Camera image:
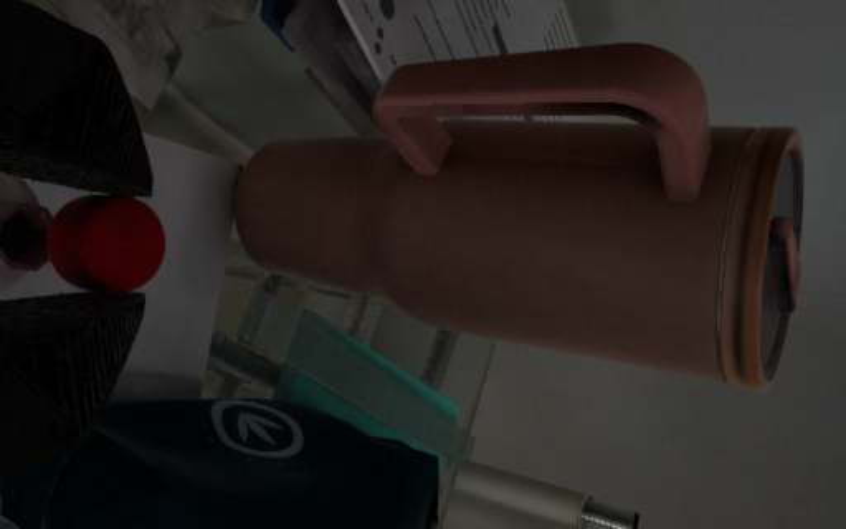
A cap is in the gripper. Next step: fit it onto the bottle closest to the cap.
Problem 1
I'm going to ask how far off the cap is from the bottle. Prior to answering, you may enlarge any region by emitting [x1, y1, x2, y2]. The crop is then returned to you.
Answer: [0, 120, 230, 350]
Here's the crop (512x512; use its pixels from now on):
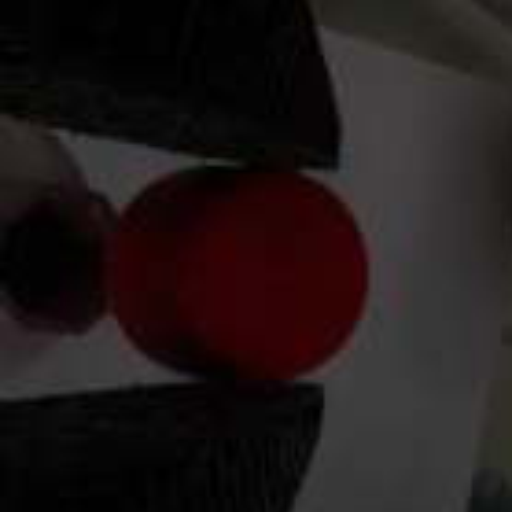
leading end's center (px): (202, 272)
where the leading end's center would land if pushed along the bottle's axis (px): (84, 254)
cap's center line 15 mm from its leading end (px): (281, 274)
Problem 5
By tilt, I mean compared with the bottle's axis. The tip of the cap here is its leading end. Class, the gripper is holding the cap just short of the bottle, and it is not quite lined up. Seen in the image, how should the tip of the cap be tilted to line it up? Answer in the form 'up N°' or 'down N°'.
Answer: up 4°
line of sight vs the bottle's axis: 29 degrees
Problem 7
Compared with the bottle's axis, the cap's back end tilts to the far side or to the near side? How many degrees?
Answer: near side, 2 degrees
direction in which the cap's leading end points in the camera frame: [-0.82, -0.04, 0.57]
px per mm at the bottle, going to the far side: 8.2
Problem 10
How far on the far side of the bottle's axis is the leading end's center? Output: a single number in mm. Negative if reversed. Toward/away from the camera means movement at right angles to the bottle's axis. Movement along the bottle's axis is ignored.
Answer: 2
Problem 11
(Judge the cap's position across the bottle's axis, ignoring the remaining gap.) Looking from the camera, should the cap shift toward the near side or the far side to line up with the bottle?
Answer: Near side
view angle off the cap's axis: 31 degrees
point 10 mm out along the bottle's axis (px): (109, 267)
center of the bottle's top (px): (63, 259)
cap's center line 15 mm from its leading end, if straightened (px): (283, 284)
